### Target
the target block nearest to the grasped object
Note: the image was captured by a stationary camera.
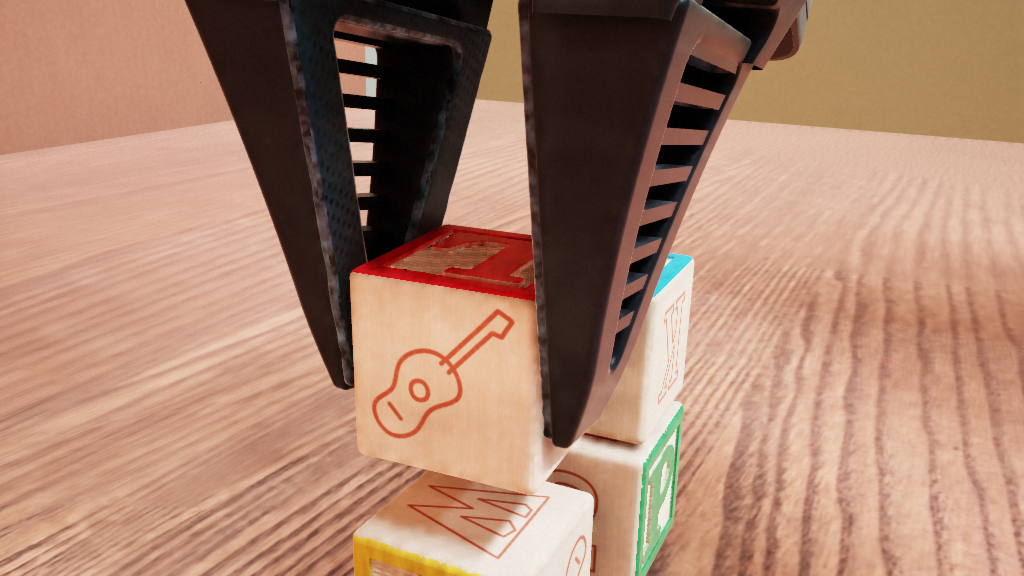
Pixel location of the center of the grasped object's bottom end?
[484, 433]
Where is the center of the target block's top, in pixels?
[478, 510]
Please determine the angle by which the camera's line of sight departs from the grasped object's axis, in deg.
62°
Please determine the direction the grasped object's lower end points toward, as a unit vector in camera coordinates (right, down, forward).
[-0.01, 0.95, 0.32]
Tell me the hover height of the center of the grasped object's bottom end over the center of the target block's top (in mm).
13.2 mm
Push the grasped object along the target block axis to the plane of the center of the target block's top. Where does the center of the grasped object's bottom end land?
[483, 506]
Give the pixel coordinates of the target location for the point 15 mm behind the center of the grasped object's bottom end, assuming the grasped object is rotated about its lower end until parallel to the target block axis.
[485, 346]
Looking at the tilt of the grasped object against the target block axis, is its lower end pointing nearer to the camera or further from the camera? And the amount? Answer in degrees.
further, 1°
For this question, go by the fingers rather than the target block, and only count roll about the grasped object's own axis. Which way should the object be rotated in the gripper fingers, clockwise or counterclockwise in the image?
Clockwise
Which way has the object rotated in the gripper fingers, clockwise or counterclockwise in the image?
Counterclockwise
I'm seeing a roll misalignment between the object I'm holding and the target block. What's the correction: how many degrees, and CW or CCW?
3° CW
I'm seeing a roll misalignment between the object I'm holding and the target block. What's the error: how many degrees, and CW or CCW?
3° CCW
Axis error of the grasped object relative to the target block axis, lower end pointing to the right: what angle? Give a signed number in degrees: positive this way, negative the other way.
1
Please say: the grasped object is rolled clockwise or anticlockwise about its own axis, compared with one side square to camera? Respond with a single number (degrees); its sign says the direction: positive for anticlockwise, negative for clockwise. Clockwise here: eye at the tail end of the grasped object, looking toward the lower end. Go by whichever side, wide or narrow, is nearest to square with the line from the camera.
-25
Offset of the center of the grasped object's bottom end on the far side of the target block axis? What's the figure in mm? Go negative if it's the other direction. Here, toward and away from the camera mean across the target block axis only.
1.3
